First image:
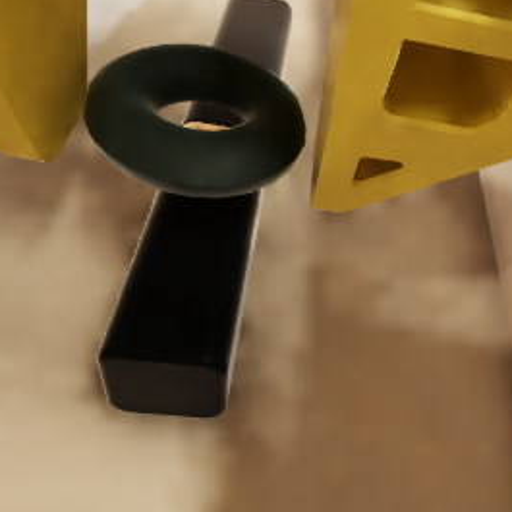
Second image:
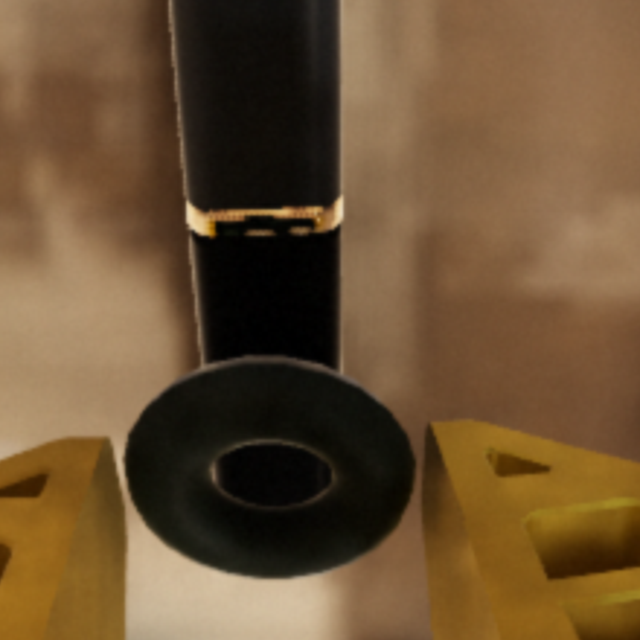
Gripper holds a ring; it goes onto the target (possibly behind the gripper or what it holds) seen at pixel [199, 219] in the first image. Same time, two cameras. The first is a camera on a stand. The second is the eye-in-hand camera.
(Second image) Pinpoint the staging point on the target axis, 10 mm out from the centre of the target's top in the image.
(274, 464)

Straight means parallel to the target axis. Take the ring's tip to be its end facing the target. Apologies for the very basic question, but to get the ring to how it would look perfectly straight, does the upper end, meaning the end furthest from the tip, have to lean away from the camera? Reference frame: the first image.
No

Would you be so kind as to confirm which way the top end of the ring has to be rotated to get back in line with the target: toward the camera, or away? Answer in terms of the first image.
Toward

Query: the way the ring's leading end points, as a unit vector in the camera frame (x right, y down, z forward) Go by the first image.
[-0.23, 0.68, 0.70]

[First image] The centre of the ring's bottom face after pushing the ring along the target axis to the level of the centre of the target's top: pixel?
(201, 203)

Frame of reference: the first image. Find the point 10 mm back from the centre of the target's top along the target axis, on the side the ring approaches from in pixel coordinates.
(198, 162)

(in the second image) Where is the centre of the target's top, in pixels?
(272, 394)

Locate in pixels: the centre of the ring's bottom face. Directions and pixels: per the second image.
(270, 452)

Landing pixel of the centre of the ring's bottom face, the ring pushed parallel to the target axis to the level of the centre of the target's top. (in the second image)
(268, 371)

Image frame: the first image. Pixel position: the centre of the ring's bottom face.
(201, 138)

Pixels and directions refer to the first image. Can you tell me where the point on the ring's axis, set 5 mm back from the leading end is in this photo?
(201, 104)

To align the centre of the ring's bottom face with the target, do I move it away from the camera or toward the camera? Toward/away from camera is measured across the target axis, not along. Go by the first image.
Toward

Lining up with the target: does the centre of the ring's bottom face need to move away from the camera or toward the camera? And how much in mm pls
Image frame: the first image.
Toward, 3.3 mm

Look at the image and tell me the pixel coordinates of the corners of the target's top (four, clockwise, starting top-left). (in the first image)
(183, 118), (266, 132), (221, 363), (96, 351)

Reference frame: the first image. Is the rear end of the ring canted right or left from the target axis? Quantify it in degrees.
0 degrees

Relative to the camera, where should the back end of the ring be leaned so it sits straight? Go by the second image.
Away from the camera

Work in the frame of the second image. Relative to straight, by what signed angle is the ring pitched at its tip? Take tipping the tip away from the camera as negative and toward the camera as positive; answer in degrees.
-2°
